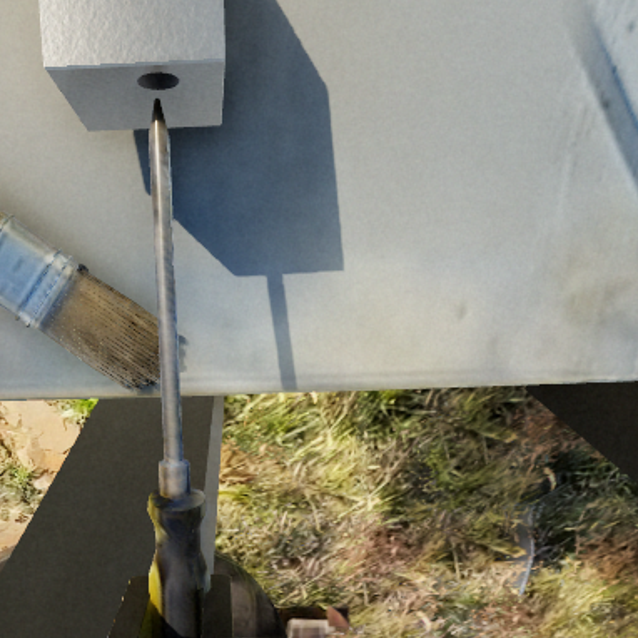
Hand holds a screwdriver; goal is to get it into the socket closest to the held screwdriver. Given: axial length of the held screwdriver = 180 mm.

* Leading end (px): (157, 99)
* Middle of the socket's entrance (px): (158, 81)
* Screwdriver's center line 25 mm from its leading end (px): (161, 214)
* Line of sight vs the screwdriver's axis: 72°
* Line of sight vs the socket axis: 69°
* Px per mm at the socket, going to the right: 4.7
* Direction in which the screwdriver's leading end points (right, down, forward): [-0.03, -0.99, -0.17]
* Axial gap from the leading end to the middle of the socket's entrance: 2 mm
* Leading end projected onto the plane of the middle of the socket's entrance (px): (156, 91)
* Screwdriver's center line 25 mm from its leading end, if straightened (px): (161, 214)

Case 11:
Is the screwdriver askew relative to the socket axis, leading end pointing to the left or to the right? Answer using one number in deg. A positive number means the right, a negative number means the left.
0

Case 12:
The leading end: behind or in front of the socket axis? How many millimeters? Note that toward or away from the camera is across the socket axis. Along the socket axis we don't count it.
6 mm behind

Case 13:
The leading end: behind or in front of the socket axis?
Behind

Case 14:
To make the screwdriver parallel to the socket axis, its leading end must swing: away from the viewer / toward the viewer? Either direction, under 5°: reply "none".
none

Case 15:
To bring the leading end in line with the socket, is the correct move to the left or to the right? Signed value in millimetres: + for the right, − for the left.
0
